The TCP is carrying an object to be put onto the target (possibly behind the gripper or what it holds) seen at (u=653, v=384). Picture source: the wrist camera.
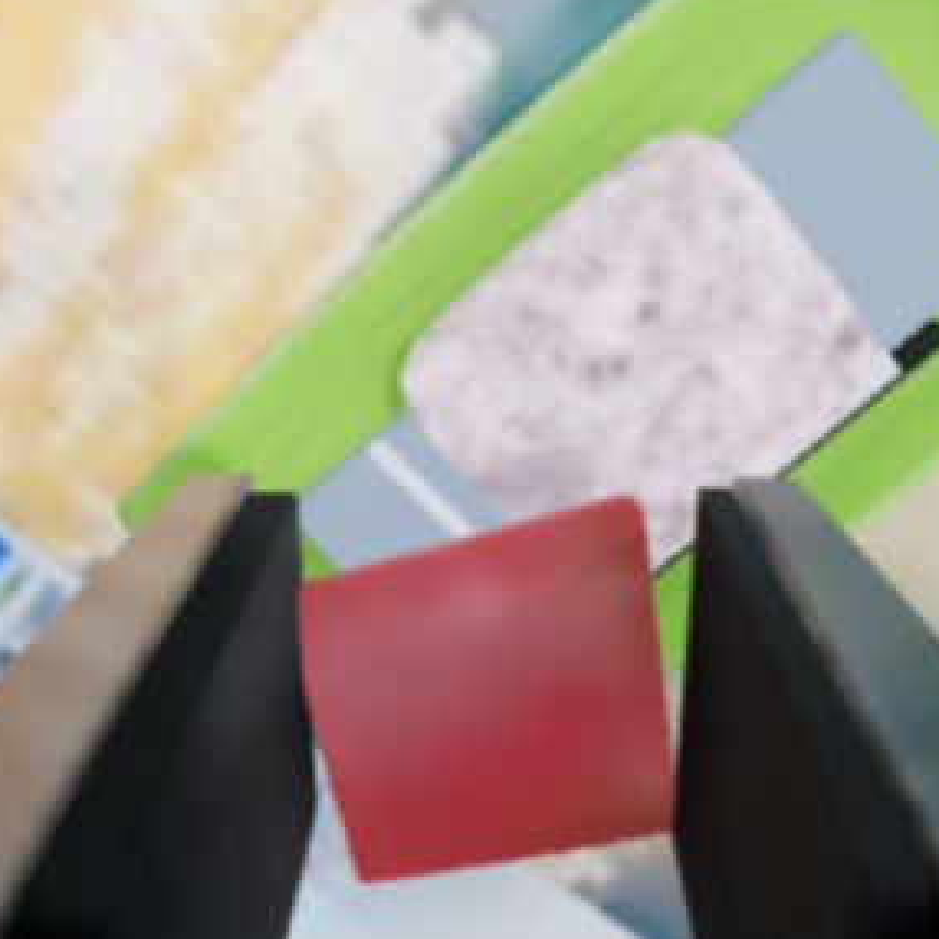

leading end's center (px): (487, 695)
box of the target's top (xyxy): [394, 132, 890, 607]
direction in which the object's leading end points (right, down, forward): [-0.01, -0.39, 0.92]
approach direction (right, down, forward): [-0.08, -0.46, 0.88]
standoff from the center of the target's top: 30.6 mm
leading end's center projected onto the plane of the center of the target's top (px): (461, 498)
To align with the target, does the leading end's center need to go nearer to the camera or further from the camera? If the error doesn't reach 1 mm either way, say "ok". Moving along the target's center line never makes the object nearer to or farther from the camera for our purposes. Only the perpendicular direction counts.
nearer
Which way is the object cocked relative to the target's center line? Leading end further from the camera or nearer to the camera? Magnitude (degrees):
further, 6°
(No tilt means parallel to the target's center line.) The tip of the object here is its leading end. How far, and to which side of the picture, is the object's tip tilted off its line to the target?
3° to the right
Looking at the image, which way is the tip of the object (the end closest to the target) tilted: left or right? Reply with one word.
right
